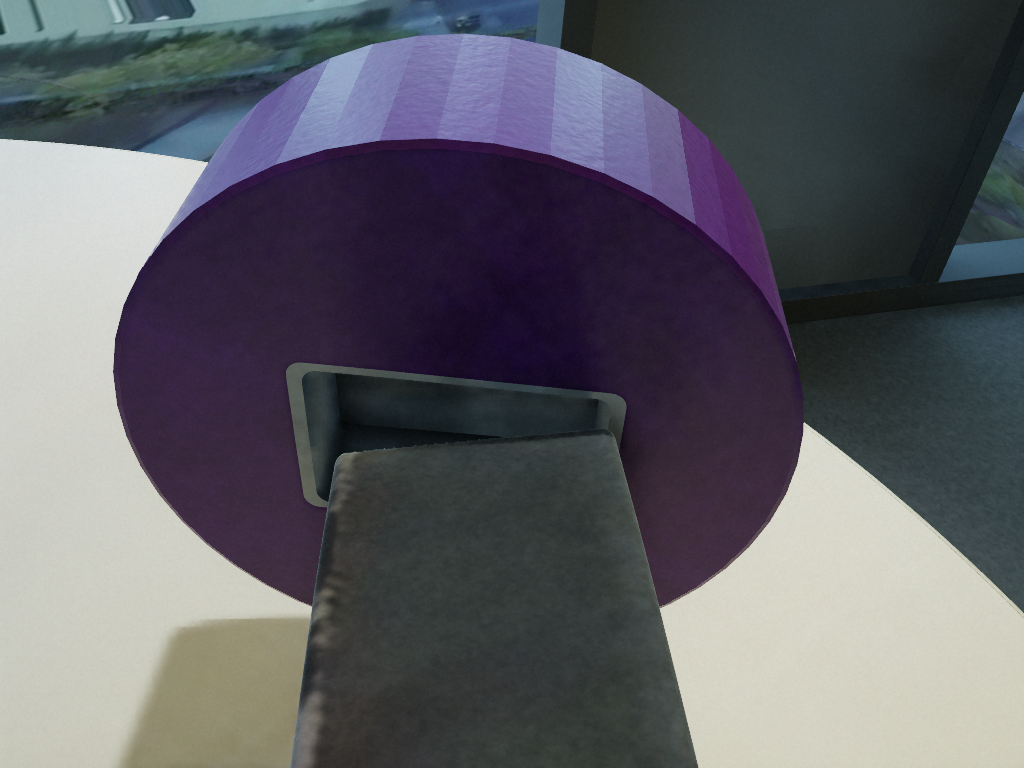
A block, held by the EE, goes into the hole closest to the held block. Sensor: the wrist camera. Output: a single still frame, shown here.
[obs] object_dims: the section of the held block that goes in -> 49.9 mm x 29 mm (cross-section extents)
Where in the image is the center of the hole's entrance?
[455, 452]
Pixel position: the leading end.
[482, 492]
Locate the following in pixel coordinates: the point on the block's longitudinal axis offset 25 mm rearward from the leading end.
[487, 595]
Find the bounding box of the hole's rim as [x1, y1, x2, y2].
[300, 369, 615, 525]
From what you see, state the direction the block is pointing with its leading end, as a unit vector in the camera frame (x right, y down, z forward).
[-0.06, -0.57, 0.82]
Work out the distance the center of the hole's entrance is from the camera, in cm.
17.8 cm
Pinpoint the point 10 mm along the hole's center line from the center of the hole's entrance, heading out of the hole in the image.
[449, 491]
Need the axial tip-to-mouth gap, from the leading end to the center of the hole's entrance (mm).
8.1 mm
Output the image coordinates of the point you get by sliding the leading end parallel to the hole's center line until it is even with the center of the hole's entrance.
[485, 460]
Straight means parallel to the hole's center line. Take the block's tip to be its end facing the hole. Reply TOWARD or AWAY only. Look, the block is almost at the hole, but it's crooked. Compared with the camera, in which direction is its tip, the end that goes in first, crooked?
AWAY
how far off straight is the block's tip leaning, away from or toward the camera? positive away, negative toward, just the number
+7°
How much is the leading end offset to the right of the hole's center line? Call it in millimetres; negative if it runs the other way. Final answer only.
5.9
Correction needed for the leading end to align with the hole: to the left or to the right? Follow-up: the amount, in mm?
left, 5.9 mm
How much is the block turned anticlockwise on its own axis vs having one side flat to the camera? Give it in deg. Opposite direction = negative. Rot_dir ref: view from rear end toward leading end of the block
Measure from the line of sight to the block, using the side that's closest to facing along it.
5
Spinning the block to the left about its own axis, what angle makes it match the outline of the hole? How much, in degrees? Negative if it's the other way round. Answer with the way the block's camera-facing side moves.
-9
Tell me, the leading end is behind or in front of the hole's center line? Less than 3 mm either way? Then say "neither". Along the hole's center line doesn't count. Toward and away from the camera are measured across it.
neither
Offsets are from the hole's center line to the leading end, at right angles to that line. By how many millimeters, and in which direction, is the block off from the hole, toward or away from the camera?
1.2 mm away from the camera
